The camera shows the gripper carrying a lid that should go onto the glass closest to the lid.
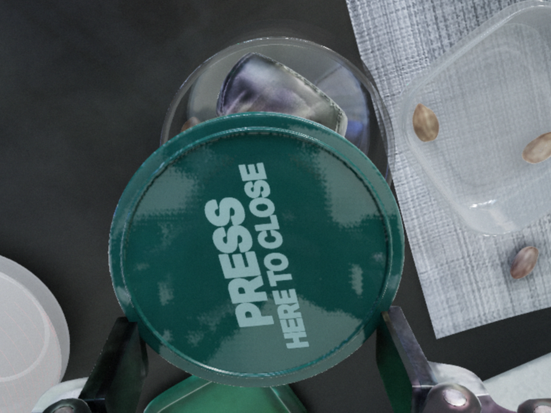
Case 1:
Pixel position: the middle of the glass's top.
(276, 160)
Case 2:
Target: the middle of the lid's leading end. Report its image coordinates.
(257, 255)
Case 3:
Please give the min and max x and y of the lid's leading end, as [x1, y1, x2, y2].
[113, 112, 400, 376]
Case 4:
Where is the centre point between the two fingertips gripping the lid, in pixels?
(261, 319)
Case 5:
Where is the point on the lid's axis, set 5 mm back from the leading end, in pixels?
(257, 262)
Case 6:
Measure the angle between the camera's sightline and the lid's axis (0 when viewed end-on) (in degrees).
24°
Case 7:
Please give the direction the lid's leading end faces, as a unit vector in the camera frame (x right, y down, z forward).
[-0.02, -0.29, 0.96]
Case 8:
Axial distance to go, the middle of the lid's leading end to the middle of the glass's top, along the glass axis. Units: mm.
Unclear from nearly end-on: roughly 0 to 11 mm. A side view would help.
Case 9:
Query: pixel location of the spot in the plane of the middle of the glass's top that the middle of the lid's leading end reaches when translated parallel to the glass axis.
(258, 248)
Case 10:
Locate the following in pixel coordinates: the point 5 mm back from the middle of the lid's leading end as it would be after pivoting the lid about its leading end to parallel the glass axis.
(256, 261)
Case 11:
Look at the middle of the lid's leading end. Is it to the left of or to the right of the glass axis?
Left
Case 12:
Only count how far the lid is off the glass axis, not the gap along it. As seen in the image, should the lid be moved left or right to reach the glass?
Right
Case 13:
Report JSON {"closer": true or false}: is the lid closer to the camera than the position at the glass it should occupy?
{"closer": false}
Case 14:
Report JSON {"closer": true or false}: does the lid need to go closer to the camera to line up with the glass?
{"closer": true}
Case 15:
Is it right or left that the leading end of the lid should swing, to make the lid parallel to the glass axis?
Right
